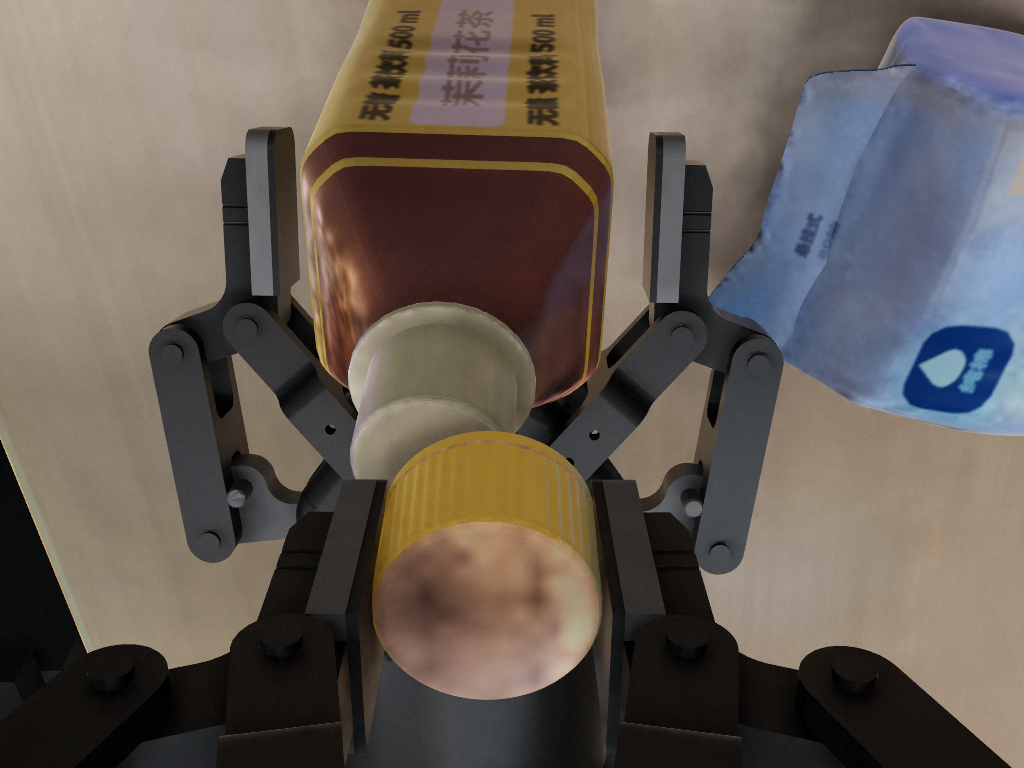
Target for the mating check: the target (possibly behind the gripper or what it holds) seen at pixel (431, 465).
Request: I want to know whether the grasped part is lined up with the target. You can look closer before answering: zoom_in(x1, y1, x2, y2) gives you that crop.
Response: zoom_in(200, 210, 750, 760)
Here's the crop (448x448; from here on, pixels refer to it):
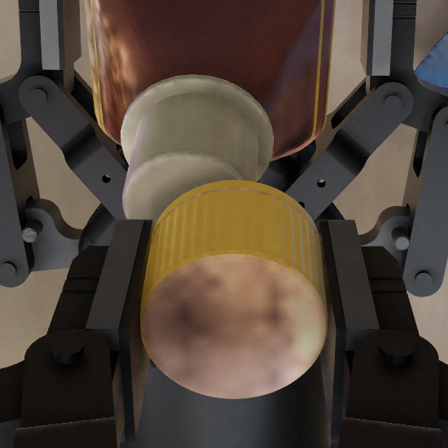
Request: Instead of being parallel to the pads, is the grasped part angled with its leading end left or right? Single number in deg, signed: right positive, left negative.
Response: 0
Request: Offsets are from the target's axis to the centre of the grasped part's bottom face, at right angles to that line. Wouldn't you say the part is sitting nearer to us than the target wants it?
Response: No
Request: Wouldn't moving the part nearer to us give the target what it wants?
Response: Yes
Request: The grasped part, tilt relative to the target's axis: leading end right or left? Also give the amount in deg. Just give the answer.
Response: left, 1°
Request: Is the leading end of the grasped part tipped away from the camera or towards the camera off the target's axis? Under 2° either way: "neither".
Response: away
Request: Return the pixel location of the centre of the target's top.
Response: [188, 207]
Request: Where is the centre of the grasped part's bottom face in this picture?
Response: [235, 253]
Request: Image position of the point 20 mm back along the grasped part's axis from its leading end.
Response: [233, 322]
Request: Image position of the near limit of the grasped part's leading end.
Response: [244, 179]
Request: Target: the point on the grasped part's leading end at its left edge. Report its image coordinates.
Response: [149, 246]
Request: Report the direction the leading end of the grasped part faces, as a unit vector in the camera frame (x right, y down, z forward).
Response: [0.00, -0.47, 0.88]
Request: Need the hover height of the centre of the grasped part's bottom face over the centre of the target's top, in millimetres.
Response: 8.0 mm
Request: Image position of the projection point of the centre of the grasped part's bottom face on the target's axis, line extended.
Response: [184, 235]
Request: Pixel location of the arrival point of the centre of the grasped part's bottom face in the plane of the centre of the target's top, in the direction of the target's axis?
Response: [237, 225]
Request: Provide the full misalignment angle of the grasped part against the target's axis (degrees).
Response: 8°
